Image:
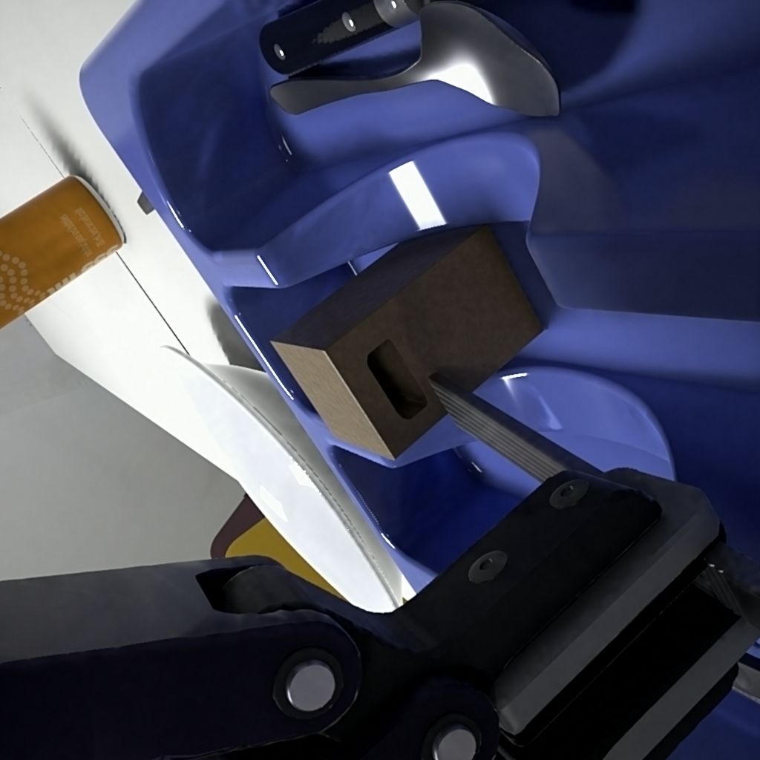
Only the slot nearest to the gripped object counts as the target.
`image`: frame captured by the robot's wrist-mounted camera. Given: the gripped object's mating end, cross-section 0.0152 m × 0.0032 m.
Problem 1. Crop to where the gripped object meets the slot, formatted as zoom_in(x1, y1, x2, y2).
zoom_in(280, 170, 690, 580)
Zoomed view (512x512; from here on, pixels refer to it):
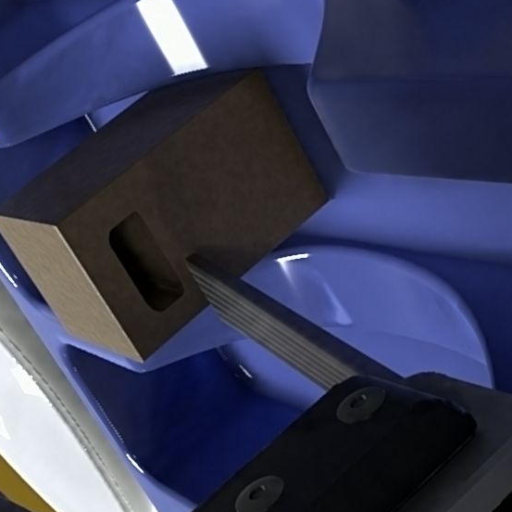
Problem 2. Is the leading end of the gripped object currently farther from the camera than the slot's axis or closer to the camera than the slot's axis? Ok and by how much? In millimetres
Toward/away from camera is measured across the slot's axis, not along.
Farther, 8.6 mm
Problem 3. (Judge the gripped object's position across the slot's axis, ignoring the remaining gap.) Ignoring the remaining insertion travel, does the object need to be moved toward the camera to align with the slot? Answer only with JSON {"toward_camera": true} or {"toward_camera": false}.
{"toward_camera": true}
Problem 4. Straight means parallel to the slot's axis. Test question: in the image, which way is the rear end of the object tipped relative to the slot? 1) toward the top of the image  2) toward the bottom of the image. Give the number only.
2
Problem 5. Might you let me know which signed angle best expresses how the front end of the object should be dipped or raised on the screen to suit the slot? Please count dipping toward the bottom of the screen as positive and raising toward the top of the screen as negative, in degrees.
+7°
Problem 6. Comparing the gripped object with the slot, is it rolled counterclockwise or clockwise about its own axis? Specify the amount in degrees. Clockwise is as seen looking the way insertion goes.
0°
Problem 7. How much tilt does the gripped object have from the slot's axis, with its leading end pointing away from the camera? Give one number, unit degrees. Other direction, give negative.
12
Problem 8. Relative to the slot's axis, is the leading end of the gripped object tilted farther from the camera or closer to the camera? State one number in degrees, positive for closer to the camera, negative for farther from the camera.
-12
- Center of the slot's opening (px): (146, 264)
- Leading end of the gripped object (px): (206, 286)
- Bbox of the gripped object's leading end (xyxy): [181, 250, 231, 321]
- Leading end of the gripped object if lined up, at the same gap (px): (171, 269)
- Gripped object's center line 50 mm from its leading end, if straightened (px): (378, 326)
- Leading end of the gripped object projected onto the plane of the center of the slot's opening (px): (180, 280)
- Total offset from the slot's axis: 8.8 mm
